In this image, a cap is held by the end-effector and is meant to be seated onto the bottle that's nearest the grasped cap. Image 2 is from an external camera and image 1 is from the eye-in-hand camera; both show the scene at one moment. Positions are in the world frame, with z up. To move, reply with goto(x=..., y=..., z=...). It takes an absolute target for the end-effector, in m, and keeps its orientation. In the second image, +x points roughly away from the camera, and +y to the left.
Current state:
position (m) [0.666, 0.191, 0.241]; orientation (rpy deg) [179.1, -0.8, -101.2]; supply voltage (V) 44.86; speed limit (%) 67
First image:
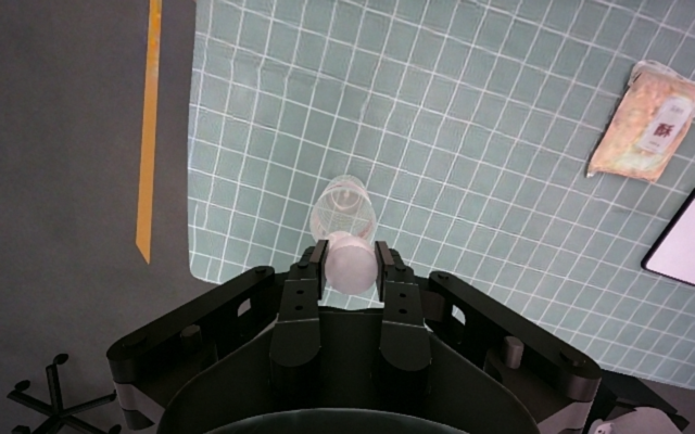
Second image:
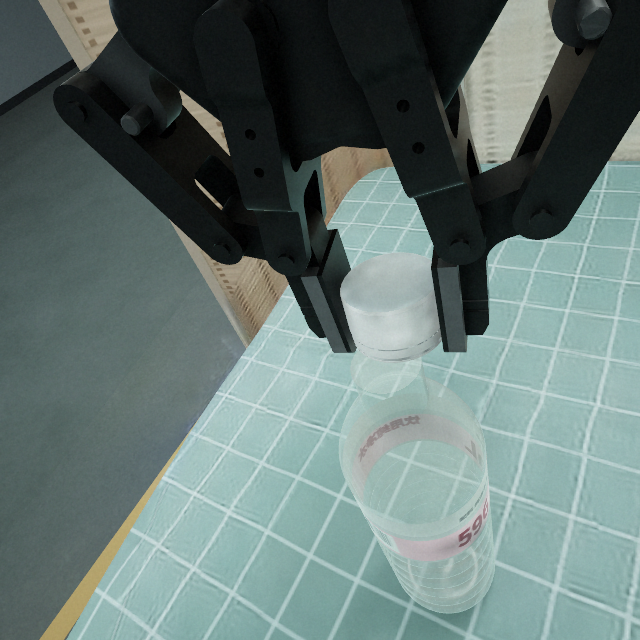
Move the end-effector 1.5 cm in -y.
goto(x=0.666, y=0.176, z=0.241)
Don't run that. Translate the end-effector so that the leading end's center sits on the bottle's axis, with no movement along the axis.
goto(x=0.667, y=0.199, z=0.241)
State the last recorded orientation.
[179.1, -0.8, -101.2]
